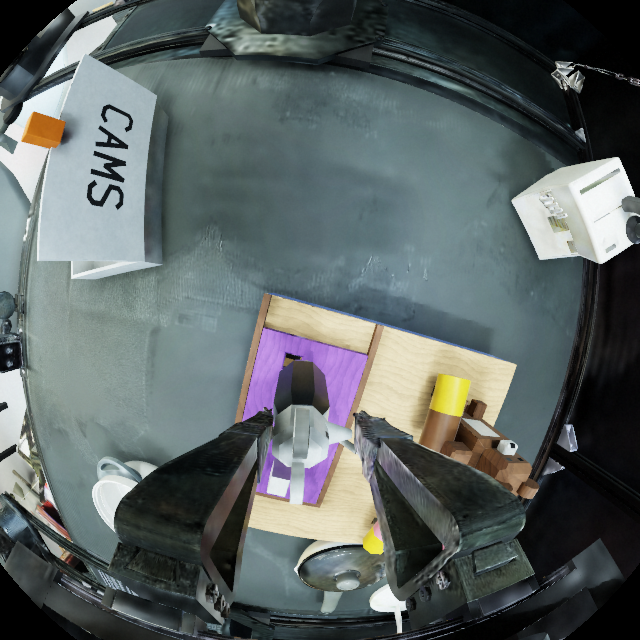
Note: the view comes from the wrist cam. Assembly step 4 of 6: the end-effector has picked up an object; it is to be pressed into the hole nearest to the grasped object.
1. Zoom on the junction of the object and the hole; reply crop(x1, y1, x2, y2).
crop(240, 310, 340, 410)
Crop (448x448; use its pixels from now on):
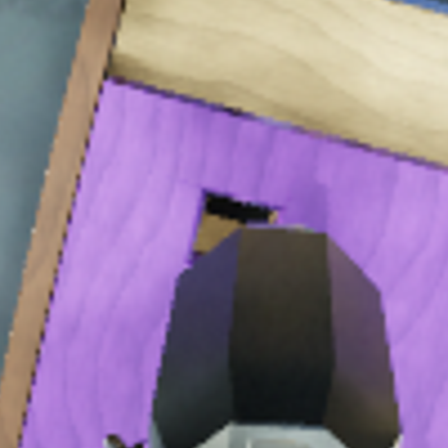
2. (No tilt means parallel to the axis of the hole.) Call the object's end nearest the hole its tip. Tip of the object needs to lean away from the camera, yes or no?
Yes
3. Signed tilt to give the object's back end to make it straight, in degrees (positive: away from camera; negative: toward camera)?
-8°
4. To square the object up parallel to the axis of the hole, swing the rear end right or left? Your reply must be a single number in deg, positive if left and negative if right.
1
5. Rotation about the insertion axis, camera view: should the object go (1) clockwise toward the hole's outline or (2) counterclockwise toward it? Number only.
1
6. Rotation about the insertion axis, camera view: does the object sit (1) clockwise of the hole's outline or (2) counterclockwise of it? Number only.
2
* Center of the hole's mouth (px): (233, 237)
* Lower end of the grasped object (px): (278, 246)
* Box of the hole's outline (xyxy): [186, 190, 281, 283]
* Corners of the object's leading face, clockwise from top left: (252, 218), (308, 222), (303, 272), (249, 268)
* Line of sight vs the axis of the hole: 15°
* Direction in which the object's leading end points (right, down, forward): [-0.05, -0.25, 0.97]
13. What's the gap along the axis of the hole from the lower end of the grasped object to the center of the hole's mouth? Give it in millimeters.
Hard to tell from this far: roughly 0 to 18 mm. A closer look would settle it.
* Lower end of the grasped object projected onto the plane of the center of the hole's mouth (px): (279, 239)
